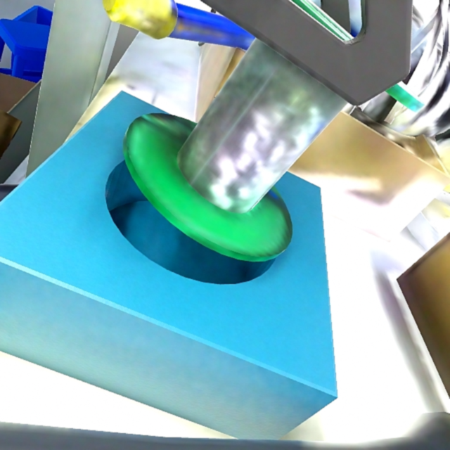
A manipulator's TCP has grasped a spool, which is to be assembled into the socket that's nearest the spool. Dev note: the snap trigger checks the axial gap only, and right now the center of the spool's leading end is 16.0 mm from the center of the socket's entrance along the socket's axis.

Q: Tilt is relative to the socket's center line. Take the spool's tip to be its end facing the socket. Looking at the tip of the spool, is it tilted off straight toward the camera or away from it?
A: Toward
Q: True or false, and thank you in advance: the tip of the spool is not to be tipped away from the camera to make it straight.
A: False
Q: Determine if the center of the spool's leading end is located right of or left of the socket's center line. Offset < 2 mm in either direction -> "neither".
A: neither
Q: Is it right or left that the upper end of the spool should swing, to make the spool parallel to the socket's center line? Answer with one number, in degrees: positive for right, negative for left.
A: -9.4
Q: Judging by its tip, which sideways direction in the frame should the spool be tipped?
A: Right
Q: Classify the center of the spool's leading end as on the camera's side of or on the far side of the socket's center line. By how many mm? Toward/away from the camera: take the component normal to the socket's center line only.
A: 0 mm
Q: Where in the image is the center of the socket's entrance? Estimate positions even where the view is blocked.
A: (198, 209)
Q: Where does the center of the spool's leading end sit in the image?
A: (213, 183)
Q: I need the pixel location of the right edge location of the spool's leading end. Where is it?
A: (288, 238)
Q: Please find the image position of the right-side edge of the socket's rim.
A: (278, 250)
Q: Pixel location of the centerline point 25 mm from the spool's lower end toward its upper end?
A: (248, 138)
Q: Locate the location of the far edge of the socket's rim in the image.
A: (219, 168)
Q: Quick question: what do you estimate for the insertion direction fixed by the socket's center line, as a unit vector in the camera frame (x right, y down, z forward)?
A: [-0.41, 0.68, 0.61]
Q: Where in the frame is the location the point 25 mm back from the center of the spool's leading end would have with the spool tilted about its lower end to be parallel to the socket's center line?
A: (239, 134)
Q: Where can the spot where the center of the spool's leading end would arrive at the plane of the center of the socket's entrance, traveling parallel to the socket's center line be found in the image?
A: (199, 210)
